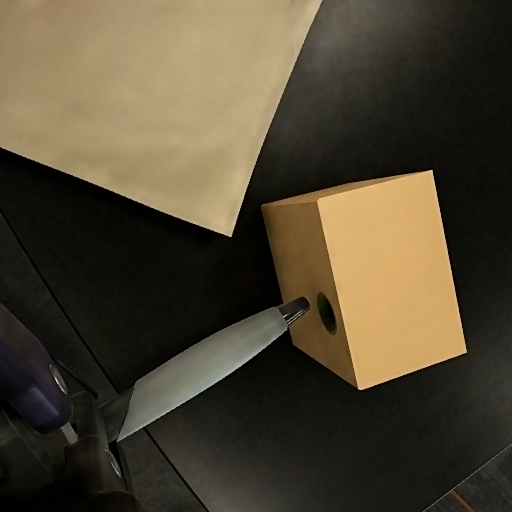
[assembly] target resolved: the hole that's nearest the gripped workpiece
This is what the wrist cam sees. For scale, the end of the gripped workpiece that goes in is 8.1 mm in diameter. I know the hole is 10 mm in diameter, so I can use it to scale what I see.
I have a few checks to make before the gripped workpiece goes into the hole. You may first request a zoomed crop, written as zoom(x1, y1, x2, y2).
zoom(200, 230, 380, 410)
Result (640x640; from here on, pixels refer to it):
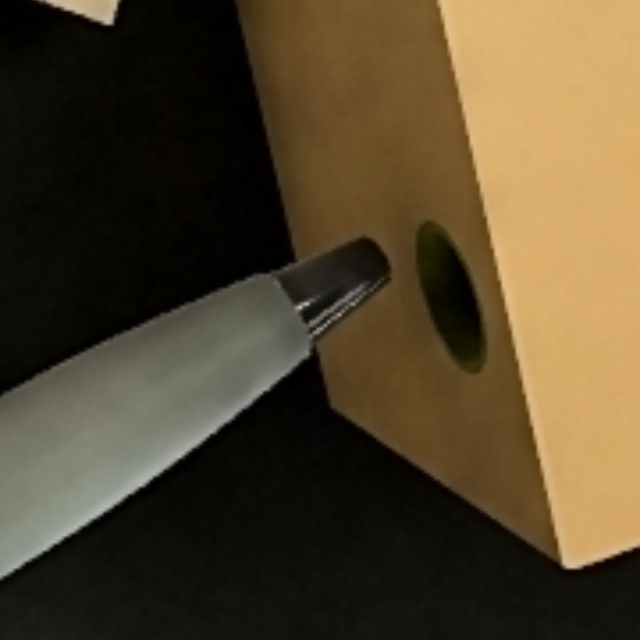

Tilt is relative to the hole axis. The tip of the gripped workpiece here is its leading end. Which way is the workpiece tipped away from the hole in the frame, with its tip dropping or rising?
rising

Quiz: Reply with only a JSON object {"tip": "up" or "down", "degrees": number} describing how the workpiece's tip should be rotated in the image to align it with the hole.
{"tip": "down", "degrees": 13.6}

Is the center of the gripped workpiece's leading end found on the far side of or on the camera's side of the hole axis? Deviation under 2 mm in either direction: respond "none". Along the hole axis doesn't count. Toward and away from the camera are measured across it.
Far side
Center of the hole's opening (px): (450, 297)
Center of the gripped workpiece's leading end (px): (378, 257)
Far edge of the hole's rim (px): (428, 303)
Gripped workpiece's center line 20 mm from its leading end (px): (150, 394)
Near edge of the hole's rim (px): (473, 291)
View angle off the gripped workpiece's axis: 71.8 degrees
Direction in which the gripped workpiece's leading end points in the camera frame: [0.84, -0.47, 0.27]
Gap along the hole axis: 2.8 mm
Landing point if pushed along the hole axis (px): (412, 246)
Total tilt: 13.6 degrees
